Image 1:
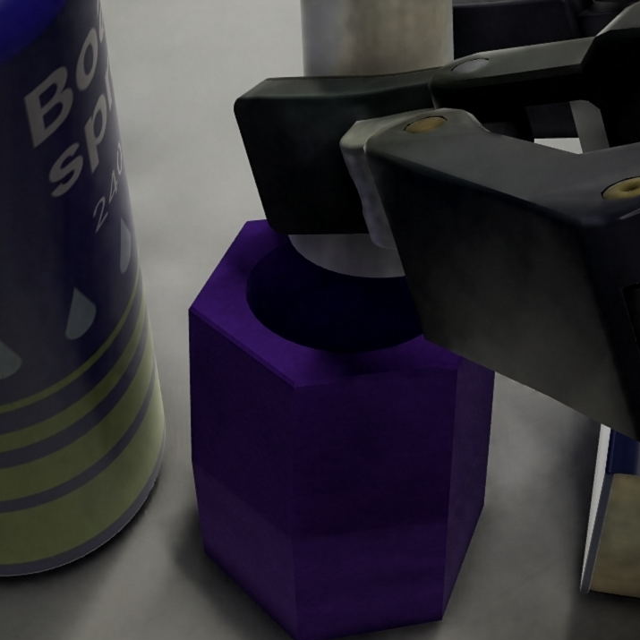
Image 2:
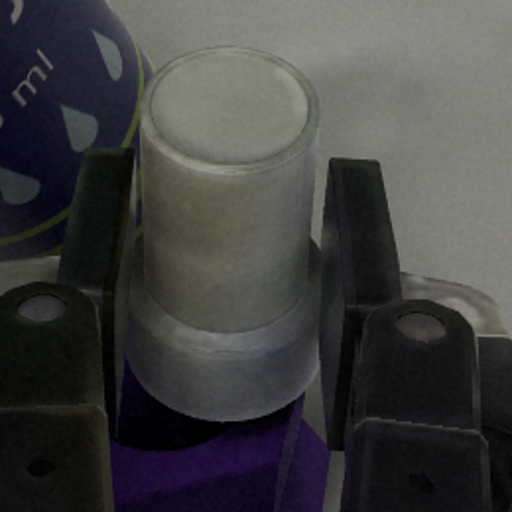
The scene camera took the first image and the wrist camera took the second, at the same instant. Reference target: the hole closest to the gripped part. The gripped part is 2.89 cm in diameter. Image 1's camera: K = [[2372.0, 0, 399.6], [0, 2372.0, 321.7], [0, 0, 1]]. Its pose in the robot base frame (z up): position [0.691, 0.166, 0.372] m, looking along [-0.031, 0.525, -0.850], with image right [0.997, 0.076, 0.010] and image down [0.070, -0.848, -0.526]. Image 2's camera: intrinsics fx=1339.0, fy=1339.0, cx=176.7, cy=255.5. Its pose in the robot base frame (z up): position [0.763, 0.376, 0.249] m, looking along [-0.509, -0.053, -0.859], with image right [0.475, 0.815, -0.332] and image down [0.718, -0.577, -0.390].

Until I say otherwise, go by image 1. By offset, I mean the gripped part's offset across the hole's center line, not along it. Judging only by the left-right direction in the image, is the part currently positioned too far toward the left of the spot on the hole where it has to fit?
No

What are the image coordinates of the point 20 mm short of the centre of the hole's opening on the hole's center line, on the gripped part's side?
(350, 178)

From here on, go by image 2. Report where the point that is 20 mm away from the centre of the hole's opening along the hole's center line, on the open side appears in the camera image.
(156, 284)

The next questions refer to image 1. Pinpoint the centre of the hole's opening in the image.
(347, 290)

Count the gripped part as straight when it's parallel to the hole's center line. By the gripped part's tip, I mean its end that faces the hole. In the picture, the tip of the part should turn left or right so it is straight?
left

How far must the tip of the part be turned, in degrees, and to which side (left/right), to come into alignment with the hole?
4 degrees, left

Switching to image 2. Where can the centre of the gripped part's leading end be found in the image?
(223, 338)

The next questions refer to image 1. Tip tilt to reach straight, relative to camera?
3° away from the camera.

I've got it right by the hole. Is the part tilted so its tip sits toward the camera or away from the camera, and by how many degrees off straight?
Tip toward the camera, 3°

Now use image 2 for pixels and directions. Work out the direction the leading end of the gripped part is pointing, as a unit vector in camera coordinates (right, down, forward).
[0.01, 0.63, 0.77]

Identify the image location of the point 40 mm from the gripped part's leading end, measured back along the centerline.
(229, 145)

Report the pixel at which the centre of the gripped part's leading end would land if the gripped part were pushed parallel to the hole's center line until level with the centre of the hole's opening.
(223, 360)

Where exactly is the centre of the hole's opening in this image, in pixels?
(160, 359)

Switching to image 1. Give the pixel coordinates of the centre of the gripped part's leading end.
(383, 226)

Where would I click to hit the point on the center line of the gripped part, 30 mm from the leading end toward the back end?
(377, 49)

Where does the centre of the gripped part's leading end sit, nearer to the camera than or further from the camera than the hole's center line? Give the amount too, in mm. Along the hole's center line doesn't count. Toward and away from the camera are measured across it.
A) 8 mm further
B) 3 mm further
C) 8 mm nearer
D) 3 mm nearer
A

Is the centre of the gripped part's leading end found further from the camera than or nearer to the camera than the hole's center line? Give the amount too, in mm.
further, 8 mm

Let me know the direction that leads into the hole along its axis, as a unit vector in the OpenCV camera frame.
[-0.04, 0.80, 0.60]

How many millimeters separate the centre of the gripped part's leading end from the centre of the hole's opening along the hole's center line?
6 mm

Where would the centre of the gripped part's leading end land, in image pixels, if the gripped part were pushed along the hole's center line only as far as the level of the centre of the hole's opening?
(382, 260)
